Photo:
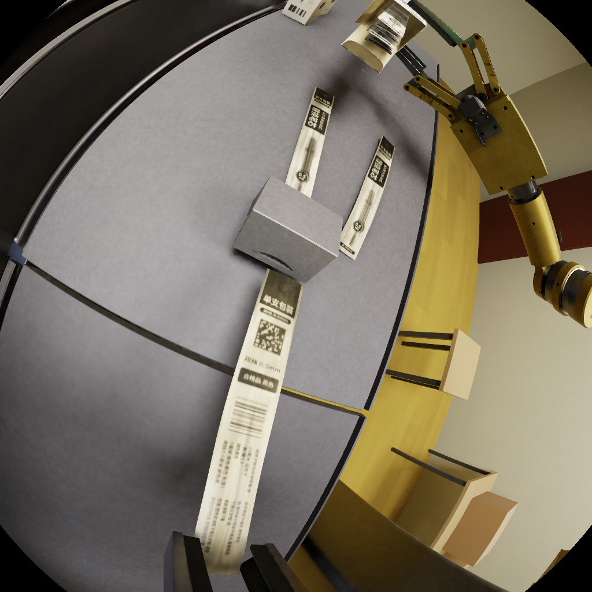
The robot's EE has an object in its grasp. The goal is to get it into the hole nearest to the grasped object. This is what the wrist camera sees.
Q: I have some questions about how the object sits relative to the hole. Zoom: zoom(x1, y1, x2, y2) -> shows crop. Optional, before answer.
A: zoom(190, 190, 400, 400)
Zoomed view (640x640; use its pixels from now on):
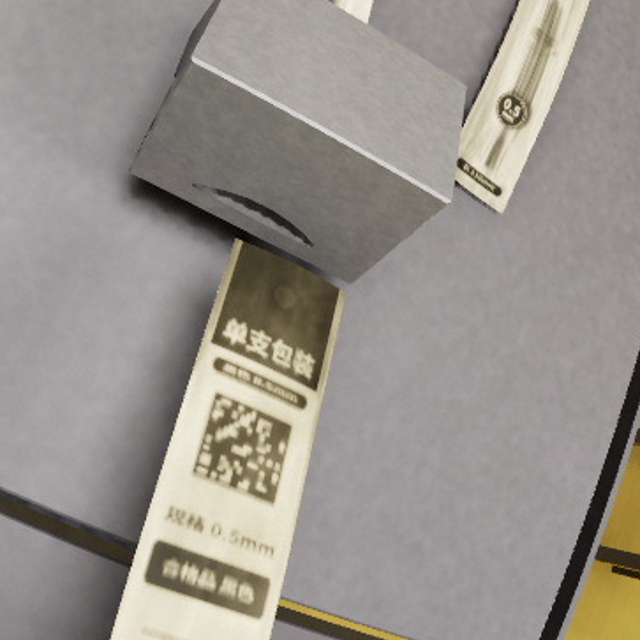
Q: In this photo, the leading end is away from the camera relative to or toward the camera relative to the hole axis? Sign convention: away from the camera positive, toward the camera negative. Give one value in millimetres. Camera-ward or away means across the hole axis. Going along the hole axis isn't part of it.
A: -5
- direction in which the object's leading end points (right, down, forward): [0.19, -0.81, 0.55]
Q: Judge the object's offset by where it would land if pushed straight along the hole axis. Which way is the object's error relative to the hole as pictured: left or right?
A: Right
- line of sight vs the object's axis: 53°
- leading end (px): [292, 264]
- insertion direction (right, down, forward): [0.20, -0.82, 0.53]
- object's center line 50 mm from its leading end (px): [234, 488]
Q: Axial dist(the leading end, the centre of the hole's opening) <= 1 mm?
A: no
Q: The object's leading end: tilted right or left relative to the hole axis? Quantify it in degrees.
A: left, 1°
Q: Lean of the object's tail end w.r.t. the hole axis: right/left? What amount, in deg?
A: right, 1°
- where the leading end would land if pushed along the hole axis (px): [308, 212]
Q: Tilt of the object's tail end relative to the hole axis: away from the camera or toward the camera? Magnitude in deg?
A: toward, 1°
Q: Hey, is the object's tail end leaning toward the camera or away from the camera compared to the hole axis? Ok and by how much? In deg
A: toward, 1°
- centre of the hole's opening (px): [257, 211]
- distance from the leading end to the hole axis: 12 mm
